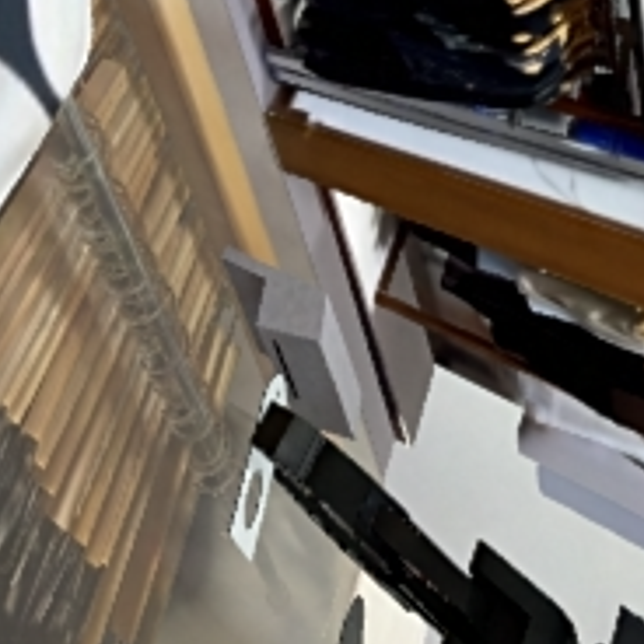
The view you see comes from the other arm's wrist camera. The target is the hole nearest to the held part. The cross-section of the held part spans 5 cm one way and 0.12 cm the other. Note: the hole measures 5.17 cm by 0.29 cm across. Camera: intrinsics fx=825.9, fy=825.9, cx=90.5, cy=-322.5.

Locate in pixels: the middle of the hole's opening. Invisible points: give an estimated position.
(286, 370)

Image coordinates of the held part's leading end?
(282, 377)

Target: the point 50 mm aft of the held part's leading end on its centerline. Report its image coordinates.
(259, 469)

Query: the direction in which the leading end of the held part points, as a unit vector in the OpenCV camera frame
[0.44, -0.56, 0.70]

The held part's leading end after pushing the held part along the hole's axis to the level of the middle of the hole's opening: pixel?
(282, 372)

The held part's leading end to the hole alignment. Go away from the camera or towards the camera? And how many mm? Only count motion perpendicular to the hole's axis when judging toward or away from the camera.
Hard to tell from this view: somewhere between 8 mm towards and 12 mm away. A closer look or another angle would help.

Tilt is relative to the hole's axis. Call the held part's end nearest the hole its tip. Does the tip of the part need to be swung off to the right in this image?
No.

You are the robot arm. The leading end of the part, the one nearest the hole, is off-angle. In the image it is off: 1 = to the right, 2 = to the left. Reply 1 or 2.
1

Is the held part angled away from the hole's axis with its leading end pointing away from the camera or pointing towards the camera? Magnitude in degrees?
Towards, 9.2°

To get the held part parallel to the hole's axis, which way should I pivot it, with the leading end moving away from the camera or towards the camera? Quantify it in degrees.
Away, 9.2°

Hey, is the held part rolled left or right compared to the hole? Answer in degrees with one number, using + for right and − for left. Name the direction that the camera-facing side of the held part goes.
2.5
